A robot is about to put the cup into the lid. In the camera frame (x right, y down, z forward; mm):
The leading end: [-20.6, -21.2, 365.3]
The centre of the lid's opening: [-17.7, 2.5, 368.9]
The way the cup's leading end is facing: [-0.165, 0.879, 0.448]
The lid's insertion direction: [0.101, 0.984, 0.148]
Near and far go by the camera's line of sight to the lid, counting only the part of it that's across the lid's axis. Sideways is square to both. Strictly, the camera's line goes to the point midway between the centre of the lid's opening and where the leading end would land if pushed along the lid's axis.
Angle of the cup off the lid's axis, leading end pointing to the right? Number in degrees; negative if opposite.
-13.8

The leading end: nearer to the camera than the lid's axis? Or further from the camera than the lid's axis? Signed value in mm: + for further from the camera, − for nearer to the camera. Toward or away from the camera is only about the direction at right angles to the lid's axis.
+0.1

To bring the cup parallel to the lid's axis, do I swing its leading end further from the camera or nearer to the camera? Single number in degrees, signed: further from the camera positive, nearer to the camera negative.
-19.8
